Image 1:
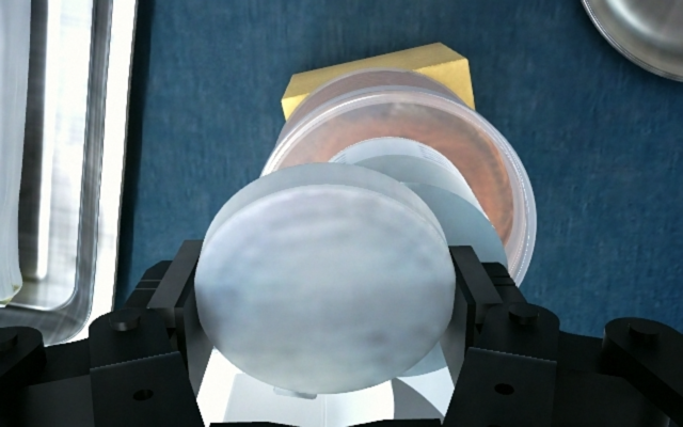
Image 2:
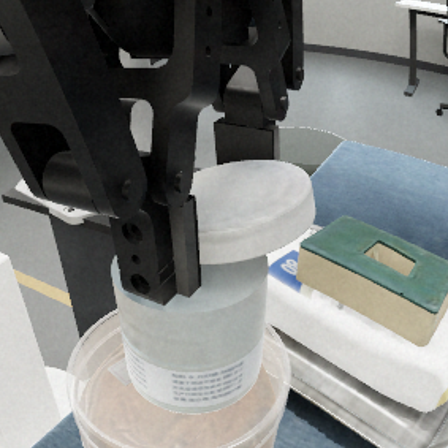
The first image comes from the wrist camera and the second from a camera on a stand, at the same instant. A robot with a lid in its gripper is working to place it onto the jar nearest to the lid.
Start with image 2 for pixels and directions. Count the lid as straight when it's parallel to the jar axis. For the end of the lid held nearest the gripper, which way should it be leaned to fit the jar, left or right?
right
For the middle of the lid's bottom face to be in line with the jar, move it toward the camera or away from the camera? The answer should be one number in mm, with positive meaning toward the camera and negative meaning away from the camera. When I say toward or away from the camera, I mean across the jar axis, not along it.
+11.1
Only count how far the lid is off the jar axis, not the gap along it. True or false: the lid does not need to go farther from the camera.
True
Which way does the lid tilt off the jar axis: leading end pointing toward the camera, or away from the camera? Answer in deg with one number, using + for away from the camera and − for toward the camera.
-5
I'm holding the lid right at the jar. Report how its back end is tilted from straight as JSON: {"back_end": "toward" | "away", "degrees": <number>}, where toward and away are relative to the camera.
{"back_end": "away", "degrees": 5}
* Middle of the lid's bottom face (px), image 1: (325, 271)
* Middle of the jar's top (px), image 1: (401, 285)
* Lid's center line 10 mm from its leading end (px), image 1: (325, 301)
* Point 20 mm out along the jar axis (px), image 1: (410, 329)
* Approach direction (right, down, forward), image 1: [-0.01, -0.33, 0.94]
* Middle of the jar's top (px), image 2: (189, 260)
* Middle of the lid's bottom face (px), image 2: (233, 221)
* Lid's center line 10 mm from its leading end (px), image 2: (226, 191)
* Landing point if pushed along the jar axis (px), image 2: (234, 240)
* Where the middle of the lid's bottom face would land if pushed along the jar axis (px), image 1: (326, 258)
